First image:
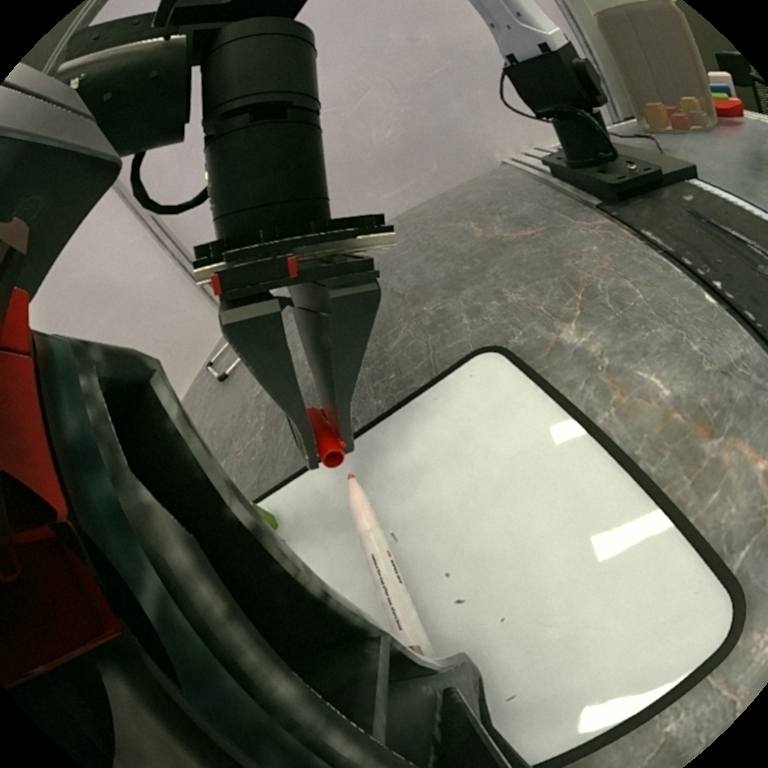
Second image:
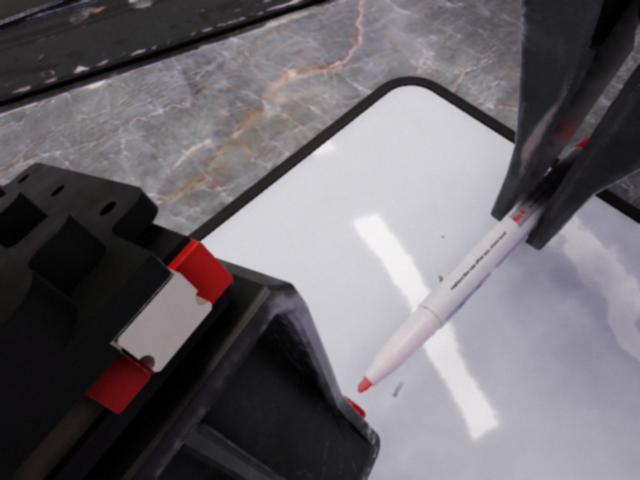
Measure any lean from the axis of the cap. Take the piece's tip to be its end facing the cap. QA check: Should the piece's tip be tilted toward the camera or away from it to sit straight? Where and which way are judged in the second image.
The tip should be tilted 2° away from the camera.

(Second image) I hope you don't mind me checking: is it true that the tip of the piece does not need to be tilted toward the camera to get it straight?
Yes

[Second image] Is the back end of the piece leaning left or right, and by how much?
Right, 10°

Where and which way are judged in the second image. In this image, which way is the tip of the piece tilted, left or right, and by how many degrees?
Left, 10 degrees

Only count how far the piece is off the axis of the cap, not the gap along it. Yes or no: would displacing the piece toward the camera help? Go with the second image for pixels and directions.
Yes

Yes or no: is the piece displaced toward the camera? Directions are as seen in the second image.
No

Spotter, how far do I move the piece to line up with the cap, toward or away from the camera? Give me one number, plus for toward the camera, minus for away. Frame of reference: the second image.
+8.0 mm
